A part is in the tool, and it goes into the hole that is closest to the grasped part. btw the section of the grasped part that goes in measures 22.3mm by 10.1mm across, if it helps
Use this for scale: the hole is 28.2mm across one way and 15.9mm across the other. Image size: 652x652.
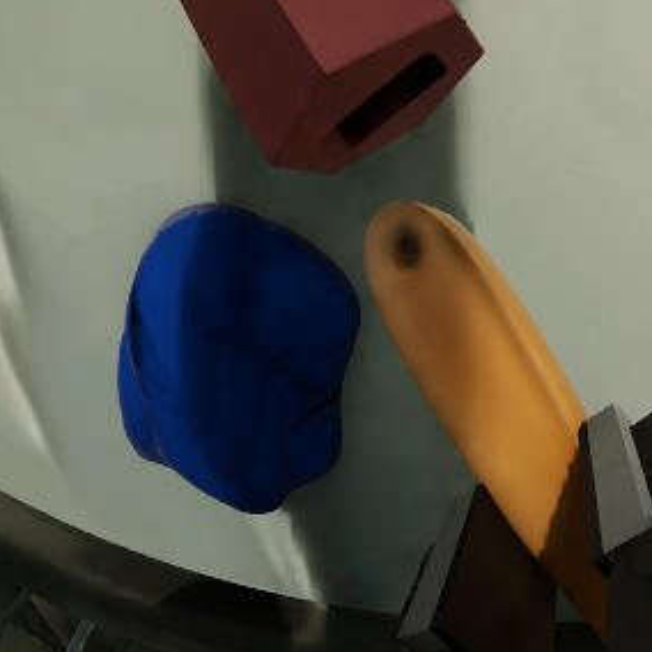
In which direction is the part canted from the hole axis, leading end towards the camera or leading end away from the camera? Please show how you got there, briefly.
If it were straight, the part would be seen about 78° from end-on
It's seen about 61° from end-on
Its back end leans 78 - 61 = 17° towards the camera, so its leading end points away from the camera
Answer: Away

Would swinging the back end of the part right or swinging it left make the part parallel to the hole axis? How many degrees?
3° right

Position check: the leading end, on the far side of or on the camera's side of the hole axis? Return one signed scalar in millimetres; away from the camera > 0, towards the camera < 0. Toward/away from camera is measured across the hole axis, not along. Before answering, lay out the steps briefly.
Leading end at [390, 211], hole at [385, 104]
Gap along the axis ≈ 18.4 mm
Pushed straight in, it lands at [340, 138]
Its miss has a component of 2.5 px away from the camera
Scale that way ≈ 1.81 px/mm
Offset = 2.5 / 1.81 = 1.4 mm
Answer: 1.4

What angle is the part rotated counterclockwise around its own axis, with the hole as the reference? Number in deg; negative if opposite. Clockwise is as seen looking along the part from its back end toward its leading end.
6
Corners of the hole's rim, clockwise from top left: [315, 143], [429, 48], [450, 70], [350, 151]
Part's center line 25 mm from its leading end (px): [453, 319]
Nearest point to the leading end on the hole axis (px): [437, 177]
